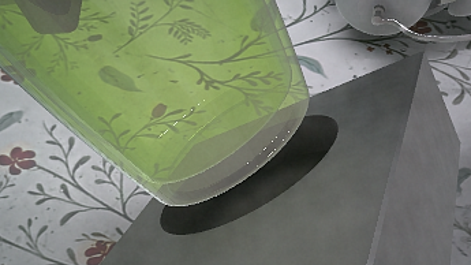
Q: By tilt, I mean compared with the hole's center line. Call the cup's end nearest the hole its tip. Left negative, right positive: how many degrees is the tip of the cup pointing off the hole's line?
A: 5.4°
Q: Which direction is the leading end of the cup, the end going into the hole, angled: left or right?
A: right
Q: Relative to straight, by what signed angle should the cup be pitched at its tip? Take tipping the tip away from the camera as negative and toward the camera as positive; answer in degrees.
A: +5.8°
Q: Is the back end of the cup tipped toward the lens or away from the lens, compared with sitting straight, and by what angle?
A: Toward the lens, 5.8°
